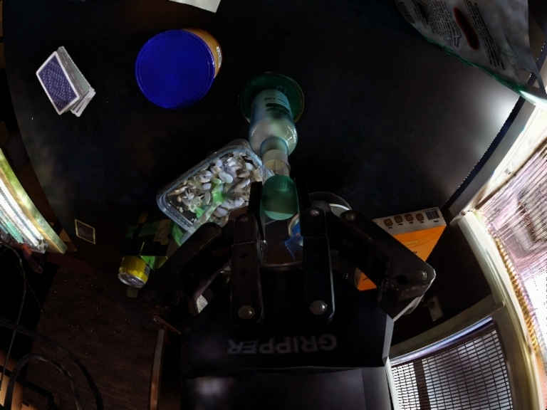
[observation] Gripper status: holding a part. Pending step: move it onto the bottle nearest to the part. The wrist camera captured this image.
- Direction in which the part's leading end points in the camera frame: [0.00, -0.58, 0.81]
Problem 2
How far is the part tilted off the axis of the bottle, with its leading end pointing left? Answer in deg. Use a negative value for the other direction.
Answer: -1
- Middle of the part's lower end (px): (279, 189)
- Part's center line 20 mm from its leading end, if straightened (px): (280, 209)
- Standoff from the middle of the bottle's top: 7.4 mm
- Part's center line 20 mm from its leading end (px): (279, 205)
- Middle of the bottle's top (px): (276, 182)
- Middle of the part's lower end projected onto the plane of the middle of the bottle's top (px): (278, 182)
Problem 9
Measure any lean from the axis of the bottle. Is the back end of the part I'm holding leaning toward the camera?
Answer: Yes.
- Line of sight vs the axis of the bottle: 41°
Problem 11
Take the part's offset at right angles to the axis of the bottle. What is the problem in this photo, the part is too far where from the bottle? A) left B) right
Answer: B
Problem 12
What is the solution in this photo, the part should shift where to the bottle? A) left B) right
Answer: A
